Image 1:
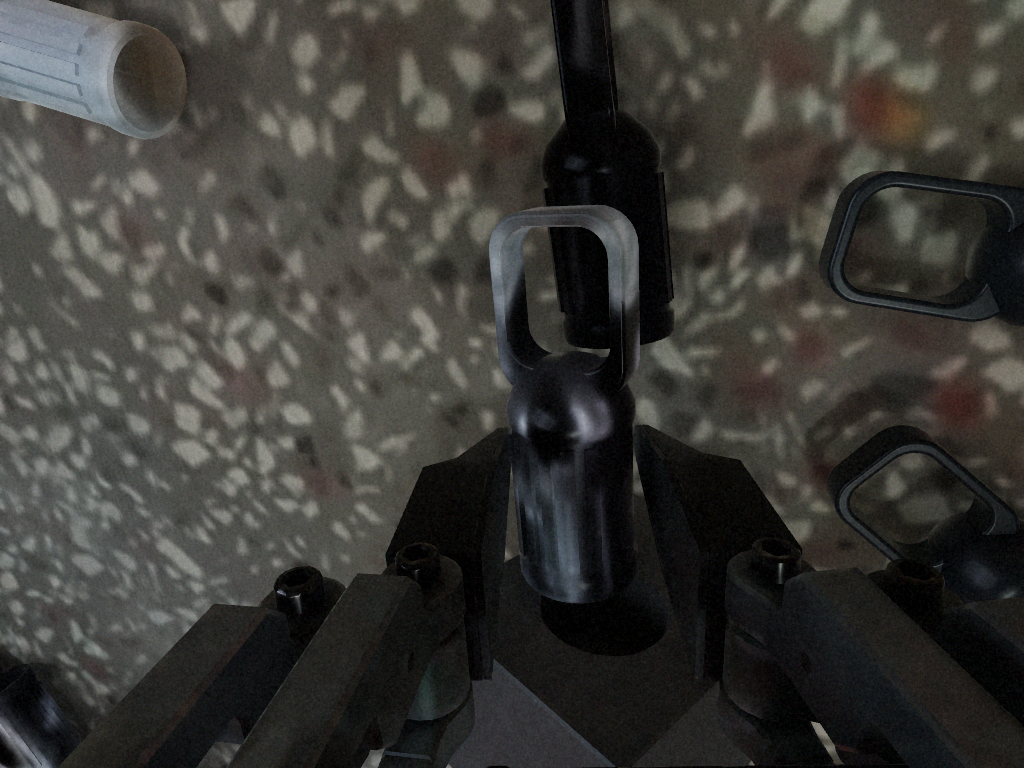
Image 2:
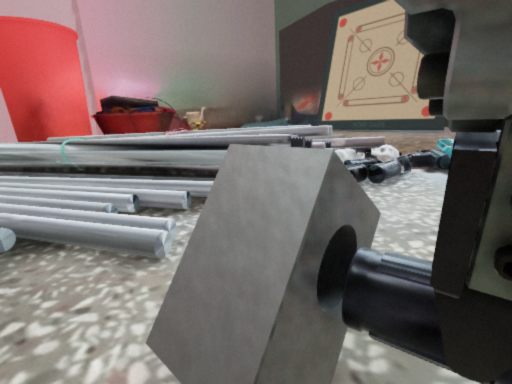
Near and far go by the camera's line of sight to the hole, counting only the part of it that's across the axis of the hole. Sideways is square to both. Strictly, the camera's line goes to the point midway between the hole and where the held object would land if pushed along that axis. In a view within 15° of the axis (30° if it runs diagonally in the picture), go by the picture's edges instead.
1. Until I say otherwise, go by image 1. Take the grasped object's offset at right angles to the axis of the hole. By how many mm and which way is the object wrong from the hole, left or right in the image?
6.3 mm left
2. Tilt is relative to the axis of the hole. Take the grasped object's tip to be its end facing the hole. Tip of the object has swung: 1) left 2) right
2
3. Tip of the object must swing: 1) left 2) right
1
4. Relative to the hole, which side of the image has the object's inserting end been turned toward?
Right
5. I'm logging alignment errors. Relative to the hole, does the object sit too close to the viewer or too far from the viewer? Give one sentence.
It sits too far from the viewer.
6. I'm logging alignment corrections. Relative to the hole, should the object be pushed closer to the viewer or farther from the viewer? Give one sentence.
It should be pushed closer to the viewer.
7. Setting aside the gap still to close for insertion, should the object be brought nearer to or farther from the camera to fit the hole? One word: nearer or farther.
nearer
